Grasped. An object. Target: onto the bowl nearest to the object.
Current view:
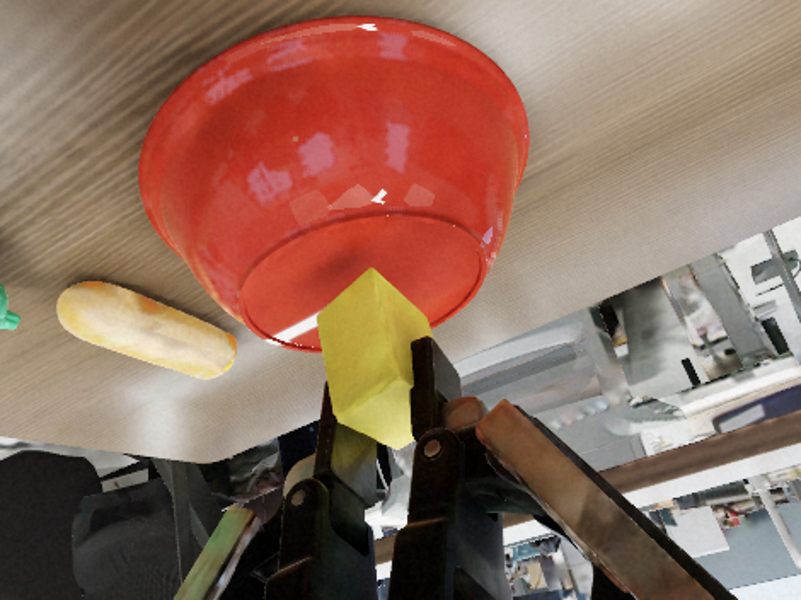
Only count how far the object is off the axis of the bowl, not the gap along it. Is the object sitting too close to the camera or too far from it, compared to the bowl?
Too close
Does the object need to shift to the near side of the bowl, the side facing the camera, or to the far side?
far
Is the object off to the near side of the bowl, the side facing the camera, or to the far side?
near
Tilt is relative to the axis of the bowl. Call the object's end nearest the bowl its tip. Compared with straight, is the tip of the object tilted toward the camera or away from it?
The tip is tilted 3.9° away from the camera.
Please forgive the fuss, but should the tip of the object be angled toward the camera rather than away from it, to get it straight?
Yes
